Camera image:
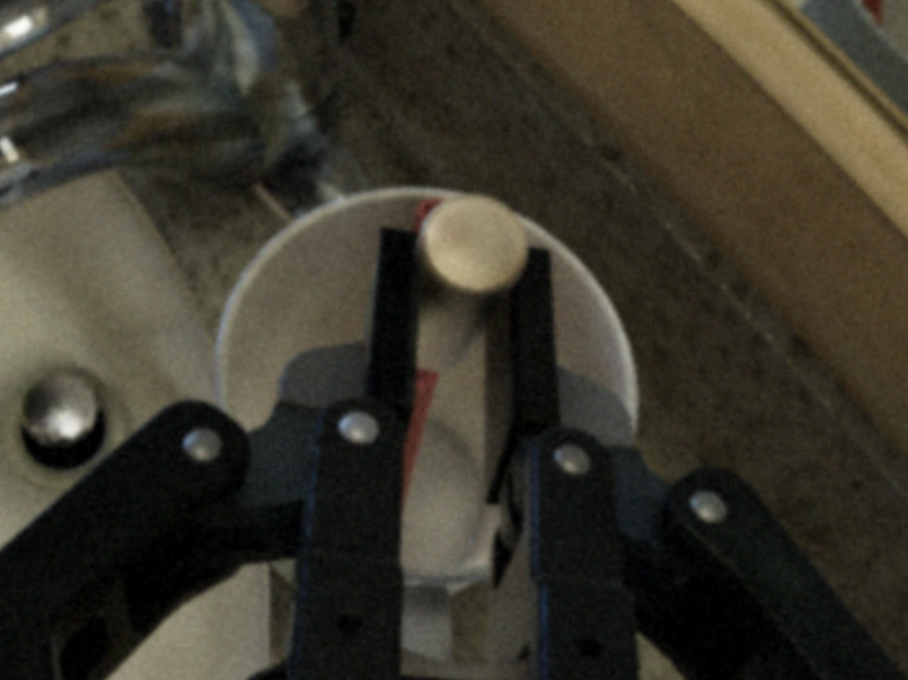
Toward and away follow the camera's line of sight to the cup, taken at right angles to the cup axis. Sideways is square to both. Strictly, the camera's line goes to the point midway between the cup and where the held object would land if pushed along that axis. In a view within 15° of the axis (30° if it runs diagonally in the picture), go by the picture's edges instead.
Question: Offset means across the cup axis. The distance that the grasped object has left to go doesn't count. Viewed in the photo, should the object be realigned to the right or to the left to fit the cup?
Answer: Right

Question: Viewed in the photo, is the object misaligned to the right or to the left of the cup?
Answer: Left

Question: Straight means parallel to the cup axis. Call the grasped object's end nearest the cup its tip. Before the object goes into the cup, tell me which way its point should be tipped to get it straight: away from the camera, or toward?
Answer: Toward

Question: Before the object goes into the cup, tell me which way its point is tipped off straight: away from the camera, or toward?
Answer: Away

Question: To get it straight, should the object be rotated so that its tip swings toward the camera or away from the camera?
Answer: Toward the camera
